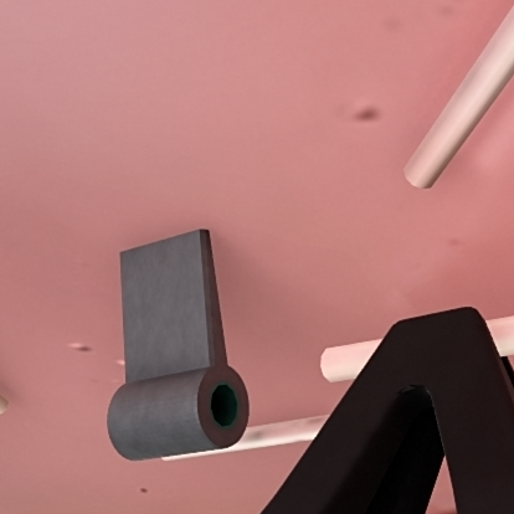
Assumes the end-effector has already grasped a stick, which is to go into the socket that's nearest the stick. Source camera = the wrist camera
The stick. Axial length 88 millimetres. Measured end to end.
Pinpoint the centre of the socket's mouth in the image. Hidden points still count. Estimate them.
(224, 405)
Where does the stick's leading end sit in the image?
(328, 365)
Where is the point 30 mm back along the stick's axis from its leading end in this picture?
(495, 338)
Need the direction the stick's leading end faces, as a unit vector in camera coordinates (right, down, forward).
[-0.87, 0.23, 0.43]
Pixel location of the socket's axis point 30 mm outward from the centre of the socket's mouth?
(368, 380)
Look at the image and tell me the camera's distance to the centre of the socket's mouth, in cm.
14.6 cm
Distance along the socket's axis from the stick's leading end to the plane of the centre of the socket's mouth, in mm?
24.3 mm
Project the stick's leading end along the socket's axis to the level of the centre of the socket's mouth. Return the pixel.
(213, 386)
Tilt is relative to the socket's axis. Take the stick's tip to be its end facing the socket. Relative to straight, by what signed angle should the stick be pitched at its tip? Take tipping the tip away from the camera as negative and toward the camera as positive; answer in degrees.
+2°
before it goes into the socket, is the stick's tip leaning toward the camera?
no
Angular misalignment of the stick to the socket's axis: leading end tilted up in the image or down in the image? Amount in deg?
up, 1°
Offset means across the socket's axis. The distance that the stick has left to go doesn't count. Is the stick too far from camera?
No
